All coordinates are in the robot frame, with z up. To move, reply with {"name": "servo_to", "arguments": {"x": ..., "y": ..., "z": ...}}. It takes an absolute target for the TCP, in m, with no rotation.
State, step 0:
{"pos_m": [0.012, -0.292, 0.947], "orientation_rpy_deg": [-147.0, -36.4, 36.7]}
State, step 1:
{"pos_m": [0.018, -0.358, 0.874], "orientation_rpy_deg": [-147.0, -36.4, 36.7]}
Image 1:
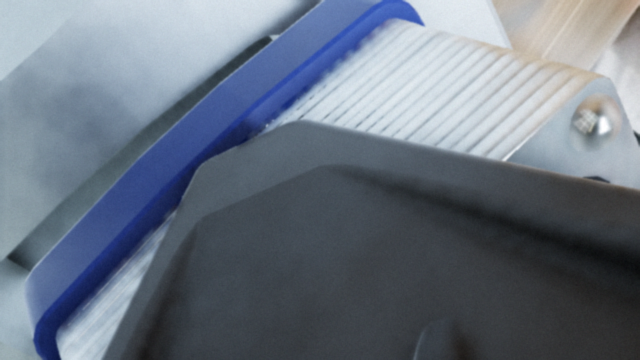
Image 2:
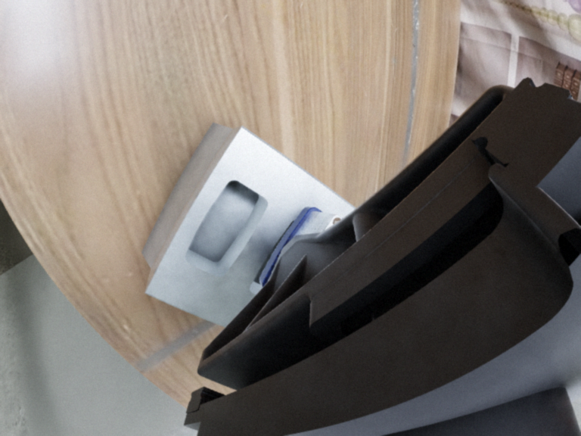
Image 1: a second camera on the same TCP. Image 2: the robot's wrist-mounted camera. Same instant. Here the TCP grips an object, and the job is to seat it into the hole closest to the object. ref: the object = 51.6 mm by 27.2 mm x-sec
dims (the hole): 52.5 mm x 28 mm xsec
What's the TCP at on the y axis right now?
-0.358
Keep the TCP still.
{"name": "servo_to", "arguments": {"x": 0.018, "y": -0.358, "z": 0.874}}
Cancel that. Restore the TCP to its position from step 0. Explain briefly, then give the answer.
Now at [0.018, -0.358, 0.874]
Move by [-0.006, 0.066, 0.073]
x: 0.018 - 0.006 = 0.012
y: -0.358 + 0.066 = -0.292
z: 0.874 + 0.073 = 0.947
Answer: {"name": "servo_to", "arguments": {"x": 0.012, "y": -0.292, "z": 0.947}}
